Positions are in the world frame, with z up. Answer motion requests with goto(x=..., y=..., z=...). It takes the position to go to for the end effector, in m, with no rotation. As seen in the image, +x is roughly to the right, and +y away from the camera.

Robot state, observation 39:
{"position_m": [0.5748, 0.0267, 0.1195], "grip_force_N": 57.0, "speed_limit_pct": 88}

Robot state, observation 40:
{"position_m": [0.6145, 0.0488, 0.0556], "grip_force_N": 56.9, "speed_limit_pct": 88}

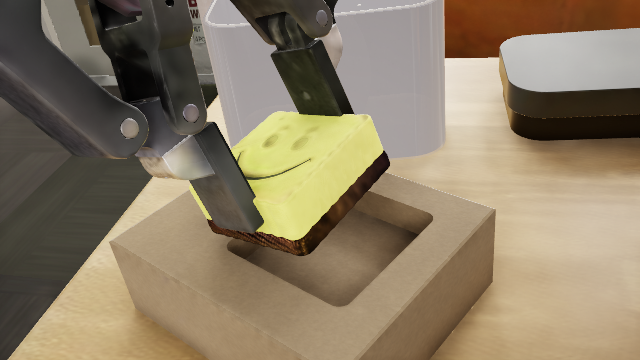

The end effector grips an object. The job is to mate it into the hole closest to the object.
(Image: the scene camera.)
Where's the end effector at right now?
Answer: [0.6145, 0.0488, 0.0556]
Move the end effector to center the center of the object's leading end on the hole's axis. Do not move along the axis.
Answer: goto(x=0.6236, y=0.0436, z=0.0556)
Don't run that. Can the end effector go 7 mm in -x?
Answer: goto(x=0.6075, y=0.0488, z=0.0556)
